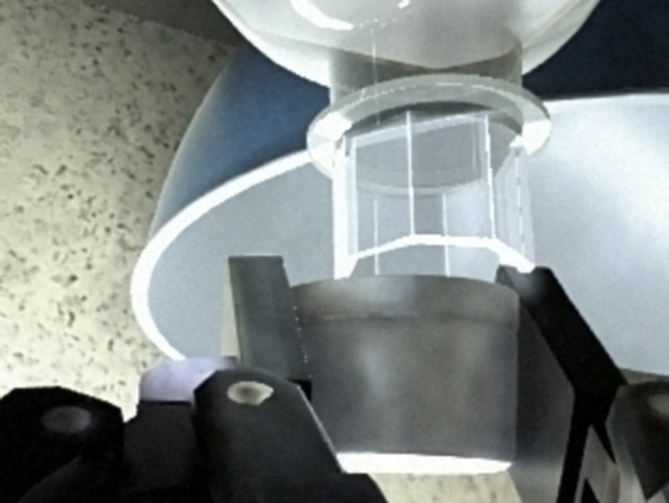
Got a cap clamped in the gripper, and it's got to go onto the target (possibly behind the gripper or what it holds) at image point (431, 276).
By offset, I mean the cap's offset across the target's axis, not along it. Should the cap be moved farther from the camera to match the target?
Yes
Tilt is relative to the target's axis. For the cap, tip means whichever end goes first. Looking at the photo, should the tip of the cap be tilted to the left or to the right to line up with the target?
To the left.
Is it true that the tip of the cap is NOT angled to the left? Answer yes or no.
yes
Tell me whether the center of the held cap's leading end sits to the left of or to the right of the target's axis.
Left
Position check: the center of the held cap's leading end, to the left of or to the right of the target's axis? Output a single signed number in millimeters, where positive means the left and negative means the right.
+4.9
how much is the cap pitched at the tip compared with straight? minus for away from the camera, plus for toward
+10°
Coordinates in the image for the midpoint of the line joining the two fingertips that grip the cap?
[380, 325]
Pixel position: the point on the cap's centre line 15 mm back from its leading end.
[395, 413]
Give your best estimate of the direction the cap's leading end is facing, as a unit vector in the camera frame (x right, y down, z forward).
[0.03, -0.98, 0.20]
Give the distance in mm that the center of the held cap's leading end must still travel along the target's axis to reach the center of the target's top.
4.0 mm
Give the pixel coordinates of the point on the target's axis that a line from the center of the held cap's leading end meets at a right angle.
[432, 304]
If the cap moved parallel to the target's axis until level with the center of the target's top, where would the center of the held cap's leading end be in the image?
[394, 269]
